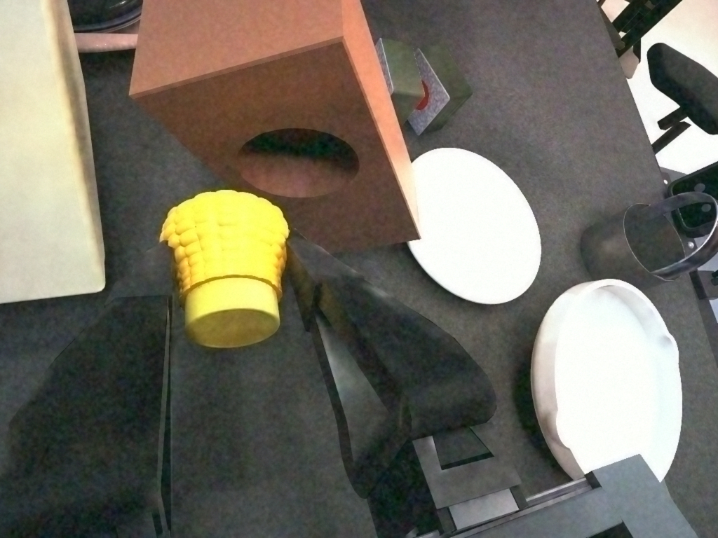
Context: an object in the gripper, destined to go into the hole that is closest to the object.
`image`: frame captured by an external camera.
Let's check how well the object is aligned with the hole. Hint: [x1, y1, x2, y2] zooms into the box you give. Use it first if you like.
[0, 0, 440, 440]
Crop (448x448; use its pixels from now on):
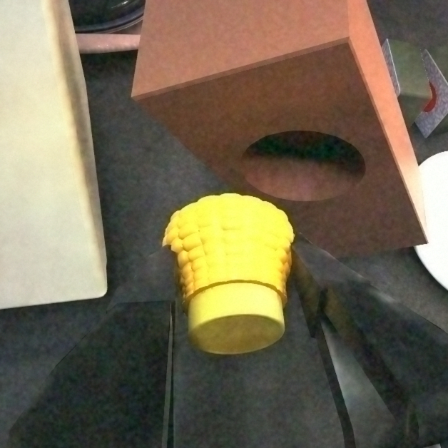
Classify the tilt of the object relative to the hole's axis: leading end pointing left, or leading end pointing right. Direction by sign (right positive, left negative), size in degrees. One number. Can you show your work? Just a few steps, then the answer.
Leading end at (231, 232)
30 mm back along its center line: (236, 316)
If it were straight, that would be at (226, 324)
The difference has a component of 11.7 px right
At about 3.57 px/mm, that's 11.7 / 3.57 = 3.3 mm
Its tail end leans asin(3.3 / 30) = 6° that way, so its leading end points left
Answer: -6
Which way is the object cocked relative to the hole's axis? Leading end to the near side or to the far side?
Far side
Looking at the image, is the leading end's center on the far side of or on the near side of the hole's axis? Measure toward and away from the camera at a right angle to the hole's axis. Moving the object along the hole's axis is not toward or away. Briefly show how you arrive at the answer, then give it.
Leading end at (231, 232), hole at (304, 170)
Gap along the axis ≈ 21.0 mm
Pushed straight in, it lands at (234, 176)
Its miss has a component of 10.5 px to the far side
Scale that way ≈ 1.66 px/mm
Offset = 10.5 / 1.66 = 6.3 mm
Answer: Far side
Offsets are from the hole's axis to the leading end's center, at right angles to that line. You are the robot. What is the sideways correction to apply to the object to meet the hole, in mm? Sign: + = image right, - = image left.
+22.7 mm
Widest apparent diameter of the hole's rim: 126 px
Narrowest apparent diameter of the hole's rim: 70 px
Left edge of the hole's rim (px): (239, 165)
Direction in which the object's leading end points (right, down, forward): [-0.20, -0.84, 0.51]
